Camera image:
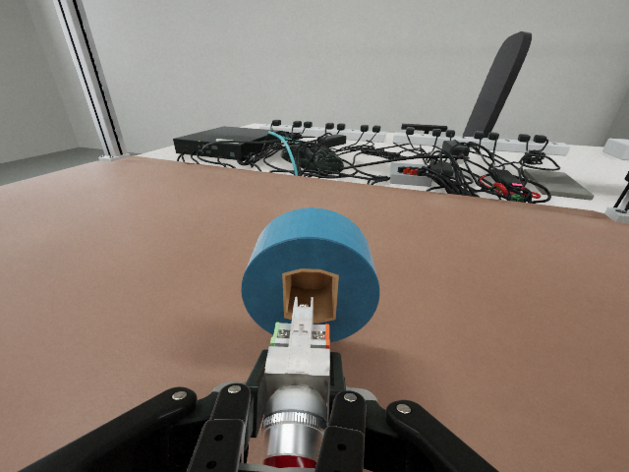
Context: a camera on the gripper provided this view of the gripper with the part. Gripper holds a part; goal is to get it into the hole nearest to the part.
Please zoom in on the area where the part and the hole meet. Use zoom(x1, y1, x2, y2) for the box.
zoom(150, 180, 420, 450)
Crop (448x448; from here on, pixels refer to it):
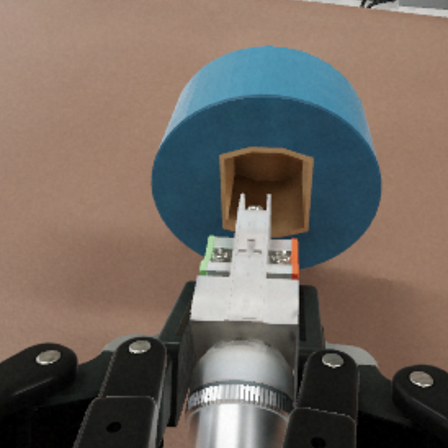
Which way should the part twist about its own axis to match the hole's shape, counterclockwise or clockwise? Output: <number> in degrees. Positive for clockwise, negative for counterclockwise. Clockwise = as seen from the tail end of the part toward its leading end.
+0.5
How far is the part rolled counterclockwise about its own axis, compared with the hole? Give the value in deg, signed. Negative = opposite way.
+0.5
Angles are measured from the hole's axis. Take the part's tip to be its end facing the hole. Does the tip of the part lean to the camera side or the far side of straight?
It leans to the camera side, by 6.6°.
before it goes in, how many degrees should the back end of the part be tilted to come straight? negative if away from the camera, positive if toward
+6.6°
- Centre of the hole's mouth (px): (265, 194)
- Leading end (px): (256, 223)
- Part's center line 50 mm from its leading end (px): (244, 361)
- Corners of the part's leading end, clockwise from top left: (241, 191), (270, 192), (270, 251), (243, 250)
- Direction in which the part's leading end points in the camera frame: [0.04, -0.58, 0.81]
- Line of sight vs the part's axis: 50.9°
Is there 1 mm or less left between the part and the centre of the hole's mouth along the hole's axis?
No
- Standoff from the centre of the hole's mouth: 16.5 mm
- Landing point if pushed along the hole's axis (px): (258, 193)
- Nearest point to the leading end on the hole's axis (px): (264, 224)
